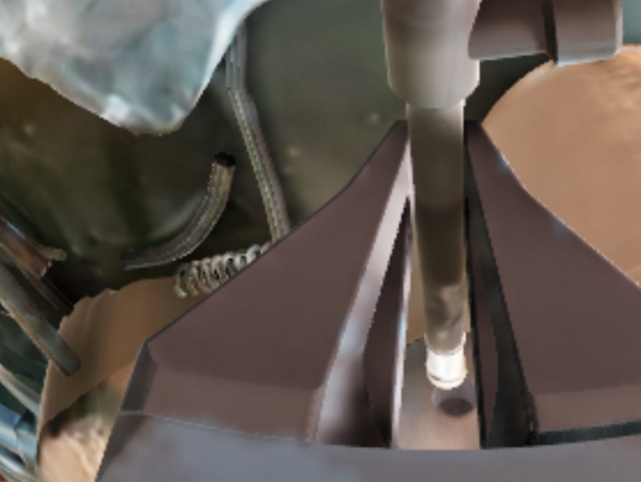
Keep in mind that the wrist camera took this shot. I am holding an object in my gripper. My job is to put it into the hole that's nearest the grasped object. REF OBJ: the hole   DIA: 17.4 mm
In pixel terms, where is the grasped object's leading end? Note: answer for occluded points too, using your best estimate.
(446, 373)

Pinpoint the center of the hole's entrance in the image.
(455, 396)

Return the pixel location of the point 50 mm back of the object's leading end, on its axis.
(443, 309)

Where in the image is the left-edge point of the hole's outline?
(432, 397)

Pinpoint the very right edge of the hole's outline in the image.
(478, 396)

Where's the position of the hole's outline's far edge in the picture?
(455, 377)

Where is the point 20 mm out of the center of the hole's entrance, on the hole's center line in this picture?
(455, 378)

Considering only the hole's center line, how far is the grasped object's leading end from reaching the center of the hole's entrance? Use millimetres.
Can't tell exactly from this far: probably 7 to 32 mm. A closer look would help.

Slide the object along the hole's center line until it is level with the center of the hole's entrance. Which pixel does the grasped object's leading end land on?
(447, 396)

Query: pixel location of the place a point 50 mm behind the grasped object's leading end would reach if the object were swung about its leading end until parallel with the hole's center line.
(445, 308)
